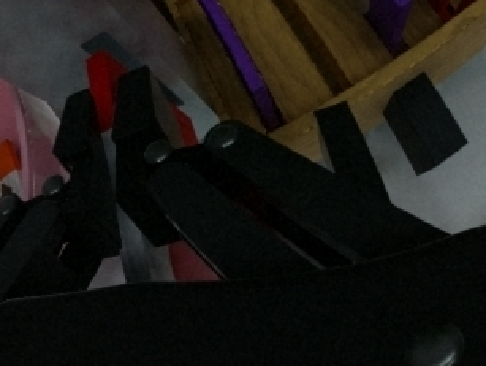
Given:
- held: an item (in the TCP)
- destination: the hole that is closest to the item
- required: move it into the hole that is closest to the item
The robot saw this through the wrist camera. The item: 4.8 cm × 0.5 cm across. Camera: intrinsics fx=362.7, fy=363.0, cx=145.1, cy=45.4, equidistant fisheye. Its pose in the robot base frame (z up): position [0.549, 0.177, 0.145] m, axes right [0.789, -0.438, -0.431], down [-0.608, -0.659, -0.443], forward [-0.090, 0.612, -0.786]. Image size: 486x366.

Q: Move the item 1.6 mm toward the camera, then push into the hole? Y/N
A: No. Tilt the item's rear end 4.1 deg right and 2.4 deg away from the camera, pivoting on its leading end. Roll it 3.0 deg clockwise, as seen from its rear end. Then make that move, and guide it straight in.
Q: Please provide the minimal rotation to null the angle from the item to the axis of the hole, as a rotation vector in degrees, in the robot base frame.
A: [3, -1, 3]
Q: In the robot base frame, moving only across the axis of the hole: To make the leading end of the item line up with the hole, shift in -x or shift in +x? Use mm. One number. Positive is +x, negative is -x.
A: 0.5
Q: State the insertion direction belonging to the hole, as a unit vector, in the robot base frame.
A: [0.18, 0.98, 0.00]
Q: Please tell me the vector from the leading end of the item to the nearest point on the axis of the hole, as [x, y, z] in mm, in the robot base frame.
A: [0.5, -0.1, 1.5]
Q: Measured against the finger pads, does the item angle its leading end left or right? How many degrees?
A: 0.0 deg
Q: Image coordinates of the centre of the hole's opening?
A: (142, 80)
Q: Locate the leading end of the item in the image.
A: (147, 94)
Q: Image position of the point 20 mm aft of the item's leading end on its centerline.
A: (165, 162)
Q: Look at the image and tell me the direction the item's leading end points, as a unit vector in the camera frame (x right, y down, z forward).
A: [-0.22, -0.75, 0.62]
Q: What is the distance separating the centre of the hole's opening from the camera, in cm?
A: 9.8 cm
